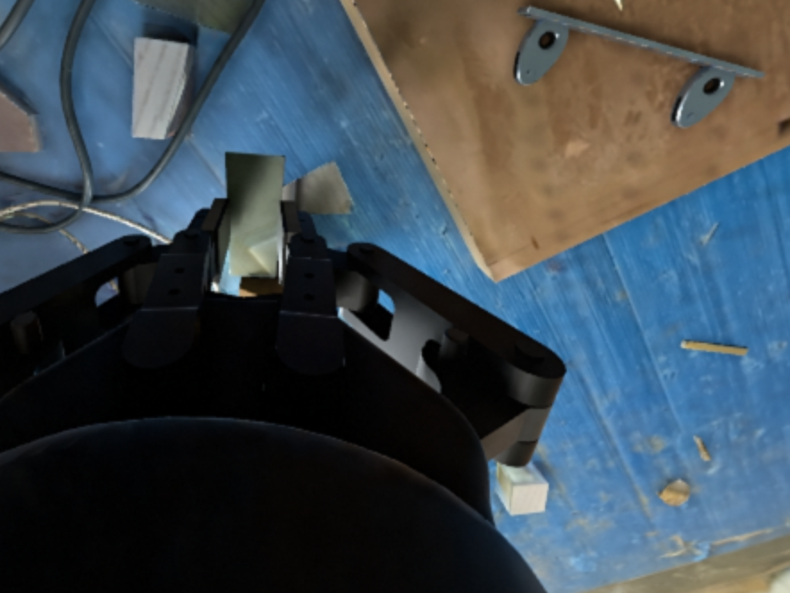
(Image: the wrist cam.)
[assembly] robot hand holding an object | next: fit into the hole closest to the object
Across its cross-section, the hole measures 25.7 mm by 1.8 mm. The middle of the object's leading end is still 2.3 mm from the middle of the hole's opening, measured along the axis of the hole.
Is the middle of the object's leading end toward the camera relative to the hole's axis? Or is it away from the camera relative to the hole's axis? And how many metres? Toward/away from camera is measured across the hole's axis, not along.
Toward, 0.0031 m
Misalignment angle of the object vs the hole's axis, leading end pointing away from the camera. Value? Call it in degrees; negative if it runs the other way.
12
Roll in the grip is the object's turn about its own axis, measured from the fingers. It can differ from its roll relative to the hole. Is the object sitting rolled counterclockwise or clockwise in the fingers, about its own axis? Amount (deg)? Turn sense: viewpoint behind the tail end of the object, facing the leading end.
Clockwise, 2°
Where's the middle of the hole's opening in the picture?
x=273, y=278
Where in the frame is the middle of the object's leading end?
x=252, y=276
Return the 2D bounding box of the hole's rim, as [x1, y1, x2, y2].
[249, 276, 298, 279]
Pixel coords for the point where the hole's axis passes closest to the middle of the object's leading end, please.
x=274, y=274
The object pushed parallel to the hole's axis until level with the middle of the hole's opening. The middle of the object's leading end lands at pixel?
x=252, y=280
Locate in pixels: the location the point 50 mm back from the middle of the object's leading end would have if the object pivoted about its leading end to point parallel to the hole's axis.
x=254, y=185
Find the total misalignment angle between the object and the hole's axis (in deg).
12°
